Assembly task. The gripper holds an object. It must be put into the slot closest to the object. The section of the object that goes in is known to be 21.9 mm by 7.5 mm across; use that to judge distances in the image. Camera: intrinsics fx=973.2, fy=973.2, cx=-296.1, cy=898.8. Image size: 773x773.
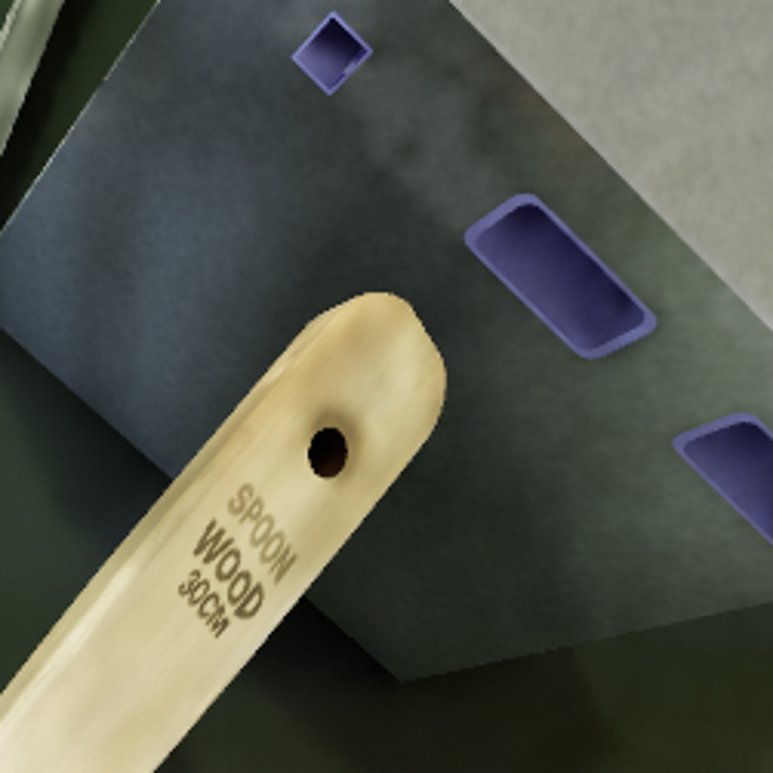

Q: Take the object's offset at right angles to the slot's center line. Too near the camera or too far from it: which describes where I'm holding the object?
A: Too near the camera.
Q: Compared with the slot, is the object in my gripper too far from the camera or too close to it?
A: It's too close to the camera.
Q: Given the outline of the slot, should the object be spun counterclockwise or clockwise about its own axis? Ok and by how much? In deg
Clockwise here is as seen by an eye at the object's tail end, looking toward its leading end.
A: 11 degrees counterclockwise
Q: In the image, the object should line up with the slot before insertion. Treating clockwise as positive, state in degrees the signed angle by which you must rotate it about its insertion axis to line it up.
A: -11°
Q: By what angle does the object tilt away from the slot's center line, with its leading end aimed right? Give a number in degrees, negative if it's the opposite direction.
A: 3
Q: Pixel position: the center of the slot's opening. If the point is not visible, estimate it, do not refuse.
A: (558, 279)
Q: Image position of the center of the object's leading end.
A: (404, 336)
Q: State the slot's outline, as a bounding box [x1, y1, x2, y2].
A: [468, 197, 652, 354]
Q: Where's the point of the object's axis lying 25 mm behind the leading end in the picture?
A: (286, 480)
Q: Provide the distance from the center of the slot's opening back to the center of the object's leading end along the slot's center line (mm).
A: 21.3
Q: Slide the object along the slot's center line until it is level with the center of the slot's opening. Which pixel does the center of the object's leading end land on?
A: (495, 210)
